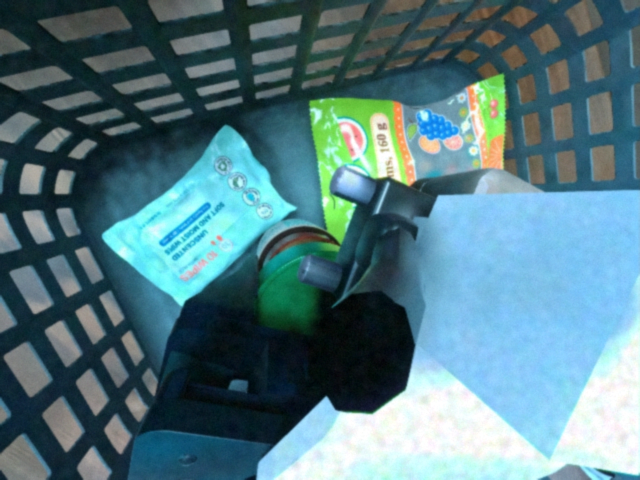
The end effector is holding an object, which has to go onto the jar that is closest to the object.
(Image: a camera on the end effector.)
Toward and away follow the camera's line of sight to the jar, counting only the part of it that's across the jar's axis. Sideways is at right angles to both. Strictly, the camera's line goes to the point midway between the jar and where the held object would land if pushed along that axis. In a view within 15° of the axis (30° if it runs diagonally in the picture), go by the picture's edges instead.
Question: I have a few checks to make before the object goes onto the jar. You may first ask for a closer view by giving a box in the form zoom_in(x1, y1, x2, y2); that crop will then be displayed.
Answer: zoom_in(250, 150, 450, 350)
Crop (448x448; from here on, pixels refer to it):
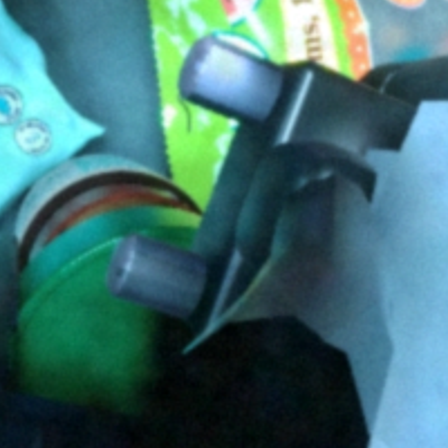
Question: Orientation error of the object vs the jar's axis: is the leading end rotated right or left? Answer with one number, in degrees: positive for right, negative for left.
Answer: 0
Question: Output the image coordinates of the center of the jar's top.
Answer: [133, 294]
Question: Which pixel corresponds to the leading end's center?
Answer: [144, 351]
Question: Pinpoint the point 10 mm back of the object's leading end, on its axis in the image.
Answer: [154, 369]
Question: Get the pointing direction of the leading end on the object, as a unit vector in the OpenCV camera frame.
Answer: [-0.23, -0.16, 0.96]
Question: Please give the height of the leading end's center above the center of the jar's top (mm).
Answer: 35.2 mm
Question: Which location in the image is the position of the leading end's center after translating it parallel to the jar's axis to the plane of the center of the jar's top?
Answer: [118, 300]
